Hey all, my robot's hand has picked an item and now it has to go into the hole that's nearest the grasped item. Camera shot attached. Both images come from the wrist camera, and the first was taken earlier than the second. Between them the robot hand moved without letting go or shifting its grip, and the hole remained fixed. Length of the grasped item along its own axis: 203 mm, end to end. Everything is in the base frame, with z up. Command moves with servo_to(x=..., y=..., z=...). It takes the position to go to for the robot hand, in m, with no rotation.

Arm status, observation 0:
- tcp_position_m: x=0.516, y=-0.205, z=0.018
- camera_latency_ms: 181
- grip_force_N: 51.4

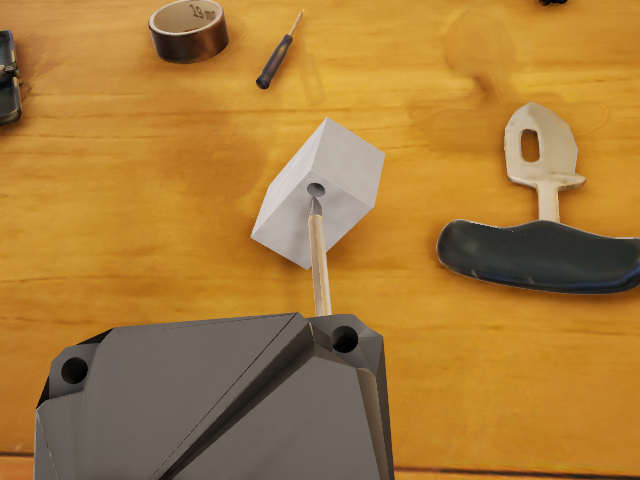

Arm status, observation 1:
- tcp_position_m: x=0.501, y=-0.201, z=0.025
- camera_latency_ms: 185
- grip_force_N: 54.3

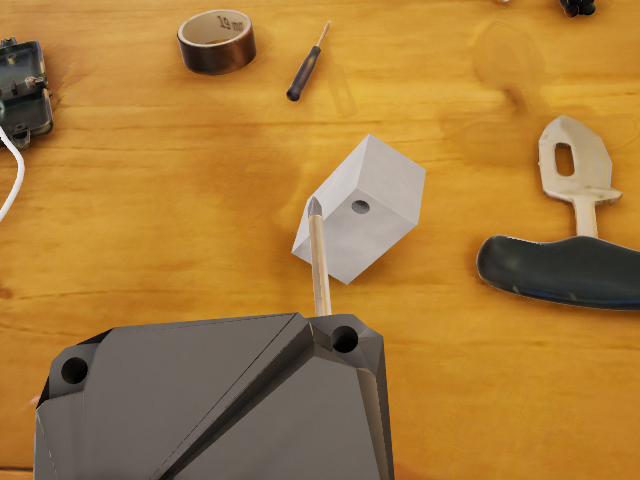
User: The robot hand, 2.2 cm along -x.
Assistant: servo_to(x=0.479, y=-0.201, z=0.025)

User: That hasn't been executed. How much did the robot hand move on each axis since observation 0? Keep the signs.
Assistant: x=-0.015, y=0.004, z=0.007
